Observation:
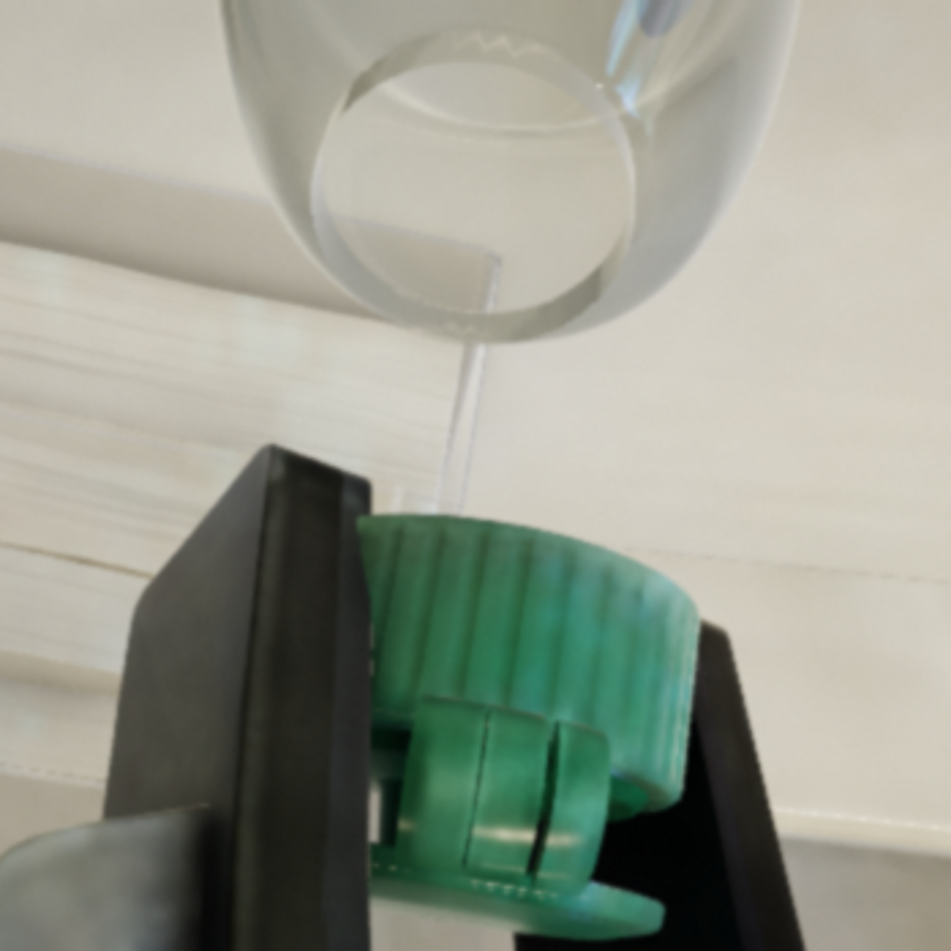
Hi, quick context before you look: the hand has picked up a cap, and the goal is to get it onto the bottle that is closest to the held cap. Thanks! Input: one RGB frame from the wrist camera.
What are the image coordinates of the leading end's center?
(485, 595)

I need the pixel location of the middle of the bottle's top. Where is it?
(475, 186)

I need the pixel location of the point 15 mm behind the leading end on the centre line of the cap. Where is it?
(451, 808)

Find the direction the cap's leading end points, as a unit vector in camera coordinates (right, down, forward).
[0.16, -0.93, 0.34]

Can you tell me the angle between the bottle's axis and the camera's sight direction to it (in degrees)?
32

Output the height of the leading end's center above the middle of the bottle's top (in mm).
25.4

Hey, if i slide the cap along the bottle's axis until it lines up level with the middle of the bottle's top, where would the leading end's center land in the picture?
(509, 361)

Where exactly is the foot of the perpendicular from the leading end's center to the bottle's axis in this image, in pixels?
(438, 421)

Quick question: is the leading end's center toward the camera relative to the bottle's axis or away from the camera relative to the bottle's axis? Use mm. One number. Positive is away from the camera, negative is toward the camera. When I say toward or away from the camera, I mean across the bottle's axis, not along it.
16.3

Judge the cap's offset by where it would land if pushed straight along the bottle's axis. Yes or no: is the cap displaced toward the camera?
No

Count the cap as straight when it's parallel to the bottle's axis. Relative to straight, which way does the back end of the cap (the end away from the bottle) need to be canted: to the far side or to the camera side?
Camera side

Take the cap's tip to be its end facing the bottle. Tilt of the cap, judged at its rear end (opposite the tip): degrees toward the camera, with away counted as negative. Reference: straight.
-20°

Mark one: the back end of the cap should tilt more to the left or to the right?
right

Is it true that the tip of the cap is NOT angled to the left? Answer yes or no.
yes
